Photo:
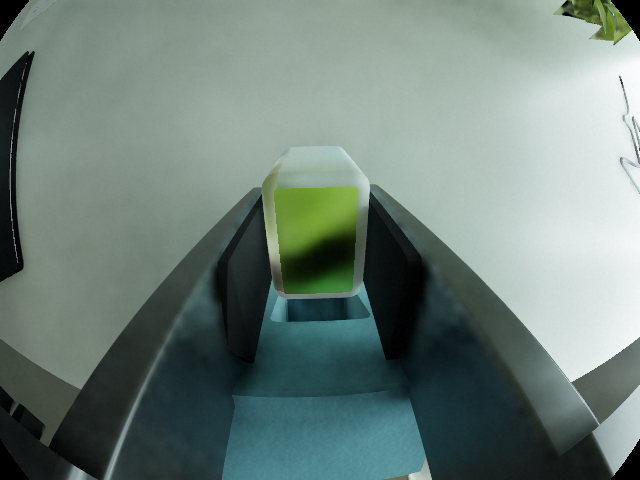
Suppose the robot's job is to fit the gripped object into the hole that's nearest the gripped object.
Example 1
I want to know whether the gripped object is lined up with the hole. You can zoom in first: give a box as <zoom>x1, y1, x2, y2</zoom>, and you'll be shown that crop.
<zoom>210, 150, 470, 410</zoom>
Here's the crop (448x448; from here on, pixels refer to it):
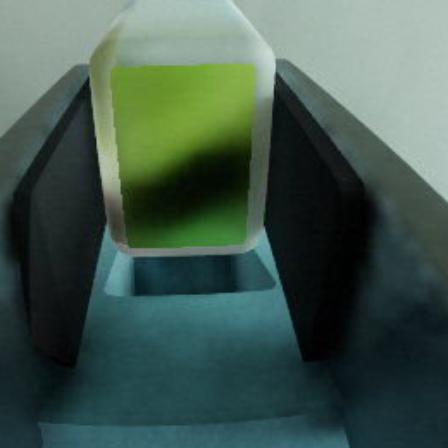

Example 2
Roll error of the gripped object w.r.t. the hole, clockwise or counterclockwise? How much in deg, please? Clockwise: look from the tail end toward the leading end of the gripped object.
Clockwise, 1°

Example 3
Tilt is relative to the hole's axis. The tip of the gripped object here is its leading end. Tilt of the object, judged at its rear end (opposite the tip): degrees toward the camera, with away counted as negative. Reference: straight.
23°
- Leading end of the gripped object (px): [183, 183]
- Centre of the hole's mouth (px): [185, 248]
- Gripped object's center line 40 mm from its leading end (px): [180, 24]
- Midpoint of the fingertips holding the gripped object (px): [182, 128]
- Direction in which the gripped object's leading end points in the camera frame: [0.02, 0.88, 0.47]
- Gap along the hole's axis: 17.6 mm
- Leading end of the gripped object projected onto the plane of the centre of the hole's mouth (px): [185, 250]
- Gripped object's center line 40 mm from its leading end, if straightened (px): [180, 25]
